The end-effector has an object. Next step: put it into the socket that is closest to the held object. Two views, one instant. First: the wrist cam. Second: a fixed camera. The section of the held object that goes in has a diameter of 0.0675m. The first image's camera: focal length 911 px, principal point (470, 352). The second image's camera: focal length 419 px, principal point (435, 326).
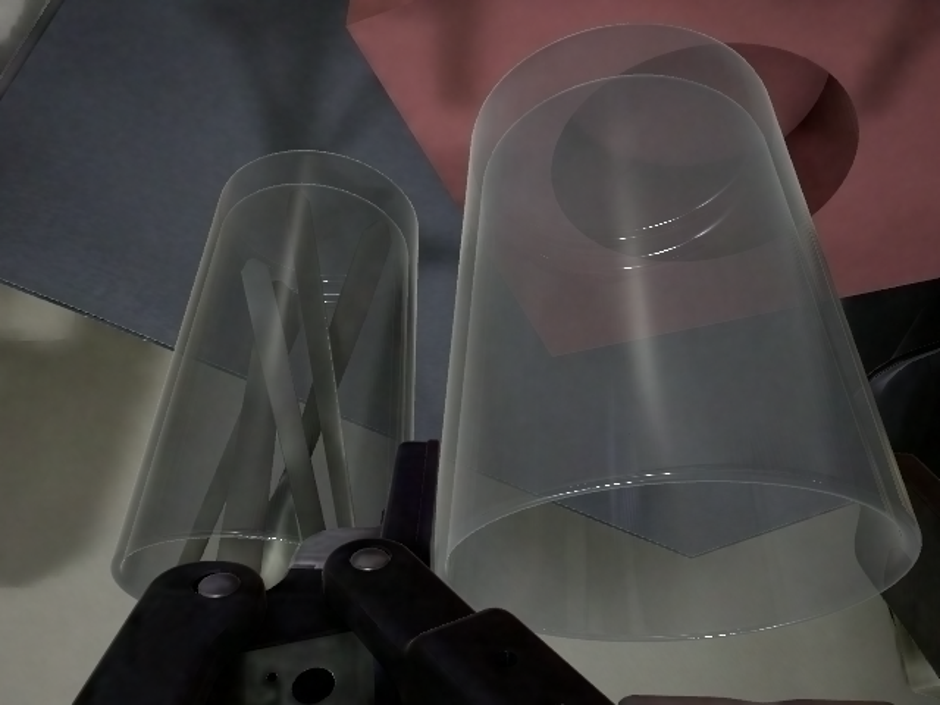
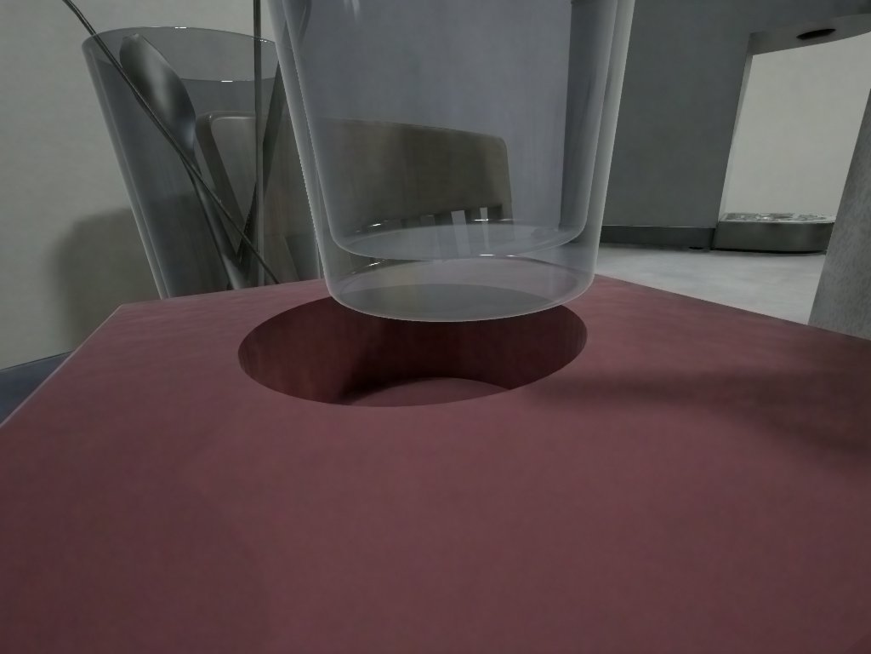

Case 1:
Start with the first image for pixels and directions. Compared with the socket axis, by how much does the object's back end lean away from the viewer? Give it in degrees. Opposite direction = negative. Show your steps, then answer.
Leading end at (618, 141)
50 mm back along its center line: (638, 330)
If it were straight, that would be at (634, 329)
The difference has a component of 2.0 px away from the viewer
At about 3.03 px/mm, that's 2.0 / 3.03 = 0.7 mm
Its back end leans asin(0.7 / 50) = 1° that way, so its leading end points toward the viewer
Answer: +1

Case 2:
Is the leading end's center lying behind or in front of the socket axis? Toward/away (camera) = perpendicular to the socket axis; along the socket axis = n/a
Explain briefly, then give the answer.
The first image: leading end at (618, 141), socket at (700, 167)
The second image: leading end at (458, 281), socket at (414, 322)
Let g be the gap along the axis, d the offset away from the first image's camera, and s the offset to the right in the first image
s ≈ -17.1 mm
In the first image it looks -8.9 mm out along the axis: 0.72 g + 0.69 d + 0.04 s = -8.9
In the second image it looks 11.7 mm across the axis (right is positive): -0.98 d + 0.21 s = 11.7
Solving: g = 3.5 mm, d = -15.6 mm
Answer: In front

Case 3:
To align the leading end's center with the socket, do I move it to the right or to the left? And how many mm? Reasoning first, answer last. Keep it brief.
Leading end at (618, 141), socket at (700, 167)
Gap along the axis ≈ 3.5 mm
Pushed straight in, it lands at (617, 130)
Its miss has a component of 78.2 px to the left
Scale that way ≈ 4.56 px/mm
Offset = 78.2 / 4.56 = 17.1 mm
Answer: Right, 17.1 mm

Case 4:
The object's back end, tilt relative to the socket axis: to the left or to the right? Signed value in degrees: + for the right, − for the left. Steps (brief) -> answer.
Leading end at (618, 141)
50 mm back along its center line: (638, 330)
If it were straight, that would be at (634, 329)
The difference has a component of 3.6 px to the right
At about 5.39 px/mm, that's 3.6 / 5.39 = 0.7 mm
Its back end leans asin(0.7 / 50) = 1° that way, so its leading end points to the left
Answer: +1
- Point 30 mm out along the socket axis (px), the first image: (716, 269)
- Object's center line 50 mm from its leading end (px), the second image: (450, 51)
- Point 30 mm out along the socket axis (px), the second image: (405, 170)
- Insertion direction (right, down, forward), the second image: [0.04, 0.94, 0.33]
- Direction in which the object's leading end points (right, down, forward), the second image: [0.05, 0.94, 0.35]
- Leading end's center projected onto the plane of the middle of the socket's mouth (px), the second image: (458, 295)

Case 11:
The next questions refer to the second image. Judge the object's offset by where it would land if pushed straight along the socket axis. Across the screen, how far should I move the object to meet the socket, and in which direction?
10.4 mm to the left
